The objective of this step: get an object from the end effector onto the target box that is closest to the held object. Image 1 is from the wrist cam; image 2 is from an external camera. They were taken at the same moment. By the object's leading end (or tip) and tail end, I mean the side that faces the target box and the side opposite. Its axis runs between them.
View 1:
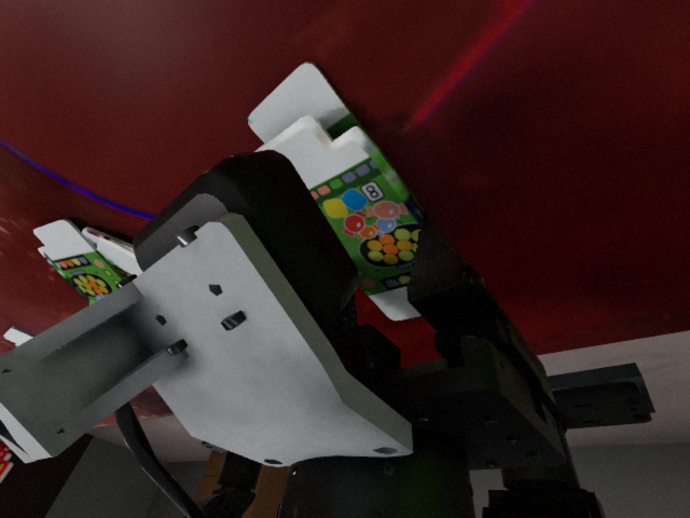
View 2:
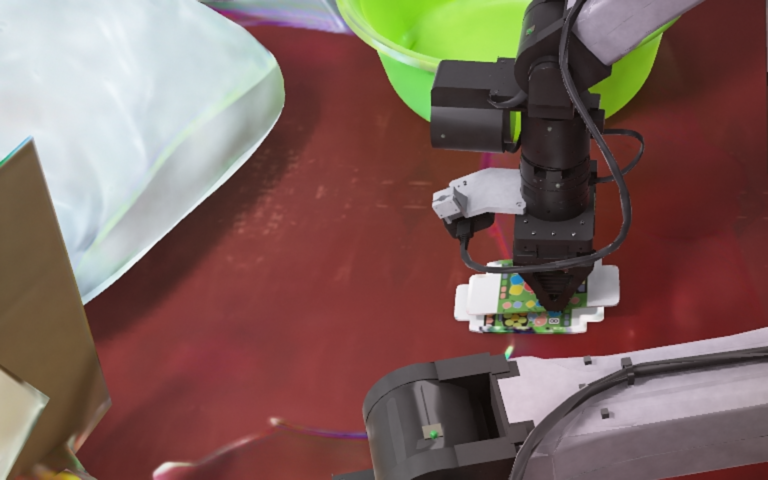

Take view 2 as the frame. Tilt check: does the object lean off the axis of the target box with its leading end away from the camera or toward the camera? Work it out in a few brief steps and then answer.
Leading end at (542, 284)
10 mm back along its center line: (541, 277)
If it were straight, that would be at (542, 276)
The difference has a component of 0.7 px toward the camera
At about 0.79 px/mm, that's 0.7 / 0.79 = 0.9 mm
Its tail end leans asin(0.9 / 10) = 5° that way, so its leading end points away from the camera
Final answer: Away

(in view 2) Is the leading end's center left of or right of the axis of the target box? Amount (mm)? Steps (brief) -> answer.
Leading end at (542, 284), target box at (528, 307)
Gap along the axis ≈ 20.8 mm
Pushed straight on, it lands at (543, 301)
Its miss has a component of 15.0 px right
Scale that way ≈ 1.13 px/mm
Offset = 15.0 / 1.13 = 13.3 mm
Final answer: Right, 13.3 mm

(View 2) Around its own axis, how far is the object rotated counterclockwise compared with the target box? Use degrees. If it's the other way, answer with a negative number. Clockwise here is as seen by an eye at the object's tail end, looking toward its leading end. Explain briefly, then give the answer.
Across its leading end, its midline runs from (467, 289) to (618, 279)
Matched to the target box, that would run from (468, 289) to (618, 280)
So it's rolled about 1° counterclockwise
Final answer: 1

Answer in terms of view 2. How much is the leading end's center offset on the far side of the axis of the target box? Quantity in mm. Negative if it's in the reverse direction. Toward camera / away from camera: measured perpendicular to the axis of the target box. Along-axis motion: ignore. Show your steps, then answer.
View 2: leading end at (542, 284), target box at (528, 307)
View 1: leading end at (371, 234), target box at (350, 200)
Let g be the gap along the axis, d the offset away from view 2's camera, and s the offset to the right in view 2
s ≈ 13.3 mm
In view 2 it looks 19.4 mm out along the axis: 0.71 g + 0.7 d = 19.4
In view 1 it looks 14.8 mm out along the axis: 0.59 g - 0.63 d + 0.5 s = 14.8
Solving: g = 20.8 mm, d = 6.6 mm
Final answer: 6.6
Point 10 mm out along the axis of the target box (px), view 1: (348, 211)
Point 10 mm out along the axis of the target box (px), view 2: (528, 299)
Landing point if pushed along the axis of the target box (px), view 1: (374, 210)

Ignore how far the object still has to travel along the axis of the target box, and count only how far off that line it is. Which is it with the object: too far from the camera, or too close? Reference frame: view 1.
Too far from the camera, 4.0 mm.

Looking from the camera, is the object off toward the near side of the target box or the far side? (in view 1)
Far side
